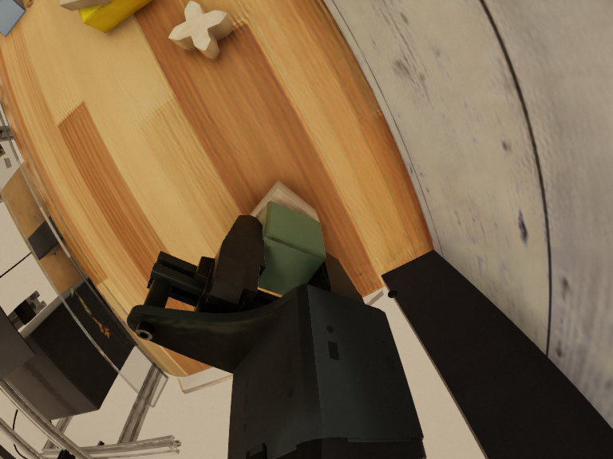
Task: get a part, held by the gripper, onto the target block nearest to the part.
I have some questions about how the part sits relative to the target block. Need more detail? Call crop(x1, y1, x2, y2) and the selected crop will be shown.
crop(210, 150, 370, 310)
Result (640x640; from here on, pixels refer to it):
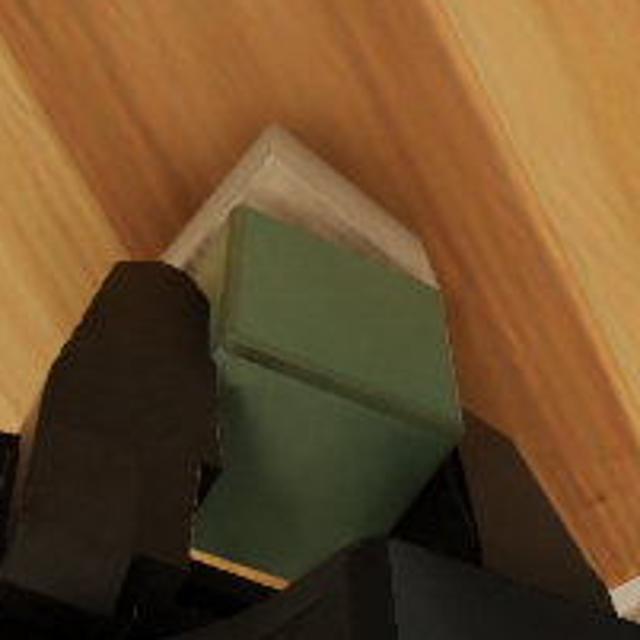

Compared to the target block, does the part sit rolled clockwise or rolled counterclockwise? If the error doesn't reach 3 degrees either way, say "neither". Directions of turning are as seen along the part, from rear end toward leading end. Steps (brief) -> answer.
Across its leading end, its midline runs from (185, 289) to (387, 371)
Matched to the target block, that would run from (198, 271) to (372, 387)
So it's rolled about 13° counterclockwise
So: Counterclockwise

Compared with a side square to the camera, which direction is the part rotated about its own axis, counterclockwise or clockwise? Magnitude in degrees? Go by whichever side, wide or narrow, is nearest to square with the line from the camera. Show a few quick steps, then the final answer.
Across its leading end, its midline runs from (185, 289) to (387, 371)
Square to the camera, that would run from (176, 330) to (400, 332)
So it's rolled about 26° clockwise
So: Clockwise, 26 degrees

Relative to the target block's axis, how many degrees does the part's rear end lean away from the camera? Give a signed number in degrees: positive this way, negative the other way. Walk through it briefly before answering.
Leading end at (288, 331)
20 mm back along its center line: (287, 432)
If it were straight, that would be at (287, 389)
The difference has a component of 45.1 px away from the camera
At about 8.08 px/mm, that's 45.1 / 8.08 = 5.6 mm
Its rear end leans asin(5.6 / 20) = 16° that way, so its leading end points towards the camera
So: 16

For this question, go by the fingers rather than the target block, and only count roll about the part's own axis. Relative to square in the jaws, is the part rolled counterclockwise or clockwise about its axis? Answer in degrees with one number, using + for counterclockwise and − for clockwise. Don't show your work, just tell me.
2

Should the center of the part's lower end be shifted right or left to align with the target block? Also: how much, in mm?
Left, 0.1 mm
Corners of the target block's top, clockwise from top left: (269, 153), (444, 295), (305, 450), (132, 320)
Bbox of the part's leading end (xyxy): [140, 195, 444, 448]
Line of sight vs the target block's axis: 18 degrees
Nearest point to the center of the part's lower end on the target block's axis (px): (287, 328)
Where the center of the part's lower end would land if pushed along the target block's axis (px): (288, 310)
